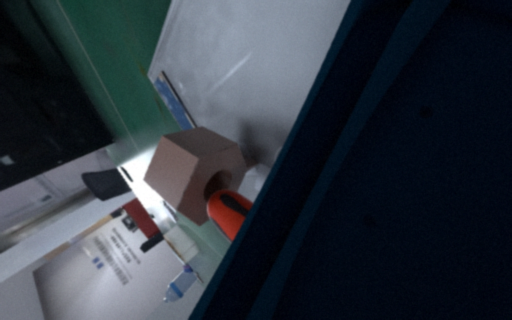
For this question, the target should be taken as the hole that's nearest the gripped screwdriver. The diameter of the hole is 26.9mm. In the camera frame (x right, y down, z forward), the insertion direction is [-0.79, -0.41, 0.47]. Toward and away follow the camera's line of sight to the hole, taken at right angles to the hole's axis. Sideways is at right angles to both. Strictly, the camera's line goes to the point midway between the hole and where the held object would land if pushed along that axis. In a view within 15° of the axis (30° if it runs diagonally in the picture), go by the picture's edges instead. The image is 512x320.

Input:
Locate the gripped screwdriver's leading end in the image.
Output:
[215, 198]

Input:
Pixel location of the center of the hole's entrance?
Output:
[218, 186]

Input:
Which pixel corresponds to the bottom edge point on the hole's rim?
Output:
[206, 202]

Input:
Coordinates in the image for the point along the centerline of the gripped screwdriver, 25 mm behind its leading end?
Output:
[239, 219]

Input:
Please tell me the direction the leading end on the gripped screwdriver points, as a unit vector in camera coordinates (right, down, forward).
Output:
[-0.73, -0.40, 0.55]

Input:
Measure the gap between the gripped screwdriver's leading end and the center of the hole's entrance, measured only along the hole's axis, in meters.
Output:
0.0042 m

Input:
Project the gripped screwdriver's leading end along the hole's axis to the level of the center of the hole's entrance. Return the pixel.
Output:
[211, 195]

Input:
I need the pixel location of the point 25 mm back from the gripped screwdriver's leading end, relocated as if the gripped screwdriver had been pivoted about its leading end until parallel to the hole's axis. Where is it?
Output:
[242, 218]

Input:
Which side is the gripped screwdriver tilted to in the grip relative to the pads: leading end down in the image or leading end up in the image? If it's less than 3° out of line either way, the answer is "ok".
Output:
ok

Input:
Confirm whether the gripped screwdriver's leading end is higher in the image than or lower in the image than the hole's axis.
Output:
lower

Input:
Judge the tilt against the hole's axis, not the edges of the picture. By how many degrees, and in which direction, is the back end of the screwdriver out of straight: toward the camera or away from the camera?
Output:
5.3°, toward the camera
